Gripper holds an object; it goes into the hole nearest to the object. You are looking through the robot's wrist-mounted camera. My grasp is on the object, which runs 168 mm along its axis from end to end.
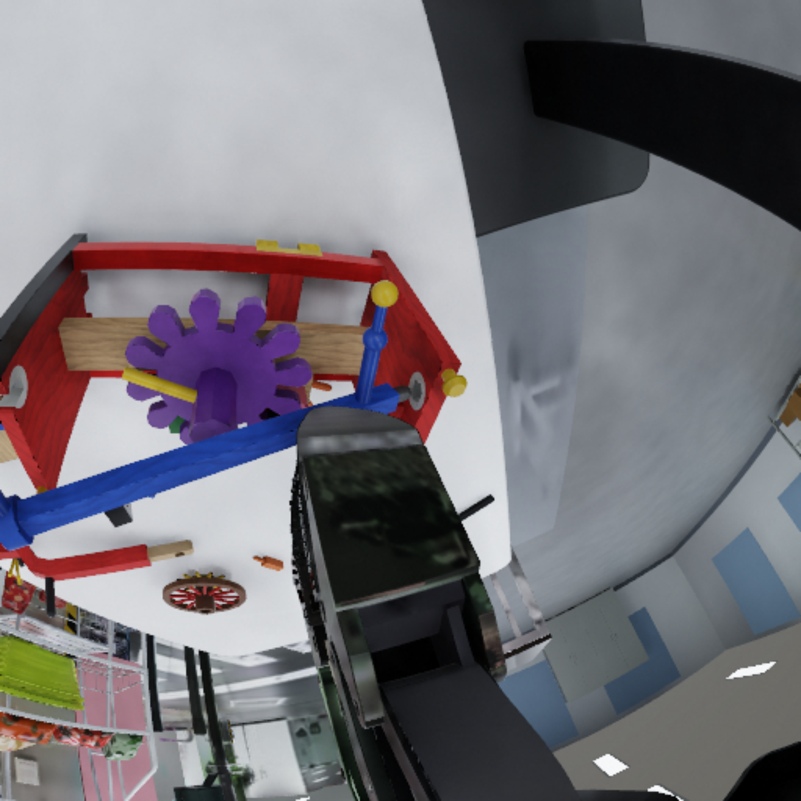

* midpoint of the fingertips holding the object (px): (315,419)
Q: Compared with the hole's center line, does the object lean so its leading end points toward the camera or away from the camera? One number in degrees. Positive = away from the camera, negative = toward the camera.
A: 12.5
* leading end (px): (408,391)
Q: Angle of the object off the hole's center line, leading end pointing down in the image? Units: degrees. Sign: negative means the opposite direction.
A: -15.2
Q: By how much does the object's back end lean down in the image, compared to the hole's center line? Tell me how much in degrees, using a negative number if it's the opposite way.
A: 15.2
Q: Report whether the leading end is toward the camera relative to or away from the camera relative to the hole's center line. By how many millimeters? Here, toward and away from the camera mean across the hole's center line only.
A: toward, 0.2 mm
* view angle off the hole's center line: 63.7°
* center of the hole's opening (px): (417,391)
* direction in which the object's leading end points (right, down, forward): [0.78, -0.26, 0.57]
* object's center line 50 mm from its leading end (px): (290,430)
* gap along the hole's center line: 3.9 mm
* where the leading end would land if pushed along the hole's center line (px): (417,391)
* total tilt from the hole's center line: 19.6°
